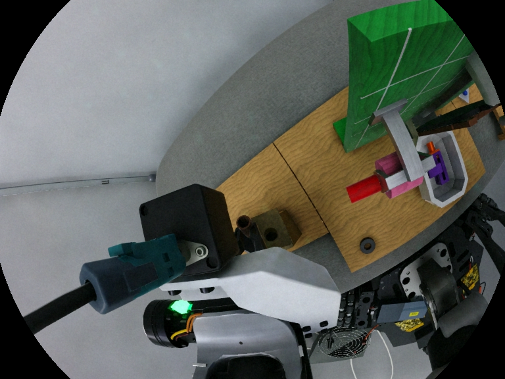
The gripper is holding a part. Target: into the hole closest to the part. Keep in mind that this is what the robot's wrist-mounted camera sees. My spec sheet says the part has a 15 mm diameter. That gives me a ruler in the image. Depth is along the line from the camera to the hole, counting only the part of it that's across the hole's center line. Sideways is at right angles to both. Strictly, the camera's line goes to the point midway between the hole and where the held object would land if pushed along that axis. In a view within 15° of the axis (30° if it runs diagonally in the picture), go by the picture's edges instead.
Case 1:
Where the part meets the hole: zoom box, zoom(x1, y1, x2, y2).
zoom(210, 180, 310, 280)
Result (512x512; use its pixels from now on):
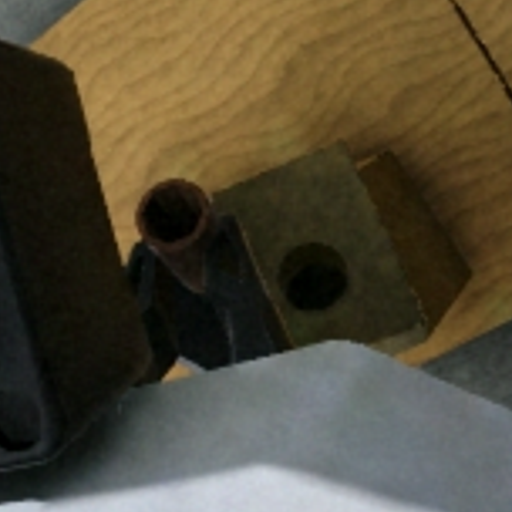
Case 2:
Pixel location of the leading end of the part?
(209, 262)
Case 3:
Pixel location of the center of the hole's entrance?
(312, 276)
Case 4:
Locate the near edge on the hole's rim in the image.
(329, 306)
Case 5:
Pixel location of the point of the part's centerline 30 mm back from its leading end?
(171, 213)
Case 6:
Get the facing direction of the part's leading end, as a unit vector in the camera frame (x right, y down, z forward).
[0.24, 0.52, 0.82]
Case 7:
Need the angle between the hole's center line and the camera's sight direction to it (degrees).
16°
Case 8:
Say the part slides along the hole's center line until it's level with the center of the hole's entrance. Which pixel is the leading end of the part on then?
(220, 277)
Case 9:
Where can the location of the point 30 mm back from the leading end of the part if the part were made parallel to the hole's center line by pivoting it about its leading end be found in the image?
(178, 219)
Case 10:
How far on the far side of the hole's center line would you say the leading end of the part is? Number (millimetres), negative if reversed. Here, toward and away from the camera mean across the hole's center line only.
11
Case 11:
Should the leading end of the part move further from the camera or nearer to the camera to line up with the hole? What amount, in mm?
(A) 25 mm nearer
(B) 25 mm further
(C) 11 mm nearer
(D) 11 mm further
C
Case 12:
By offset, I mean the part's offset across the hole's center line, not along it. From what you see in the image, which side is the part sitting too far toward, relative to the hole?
The left
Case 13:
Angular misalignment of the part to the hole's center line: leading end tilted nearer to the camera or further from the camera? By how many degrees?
nearer, 3°
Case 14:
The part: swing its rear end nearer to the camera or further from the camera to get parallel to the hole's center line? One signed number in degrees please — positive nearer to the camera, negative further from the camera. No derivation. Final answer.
3
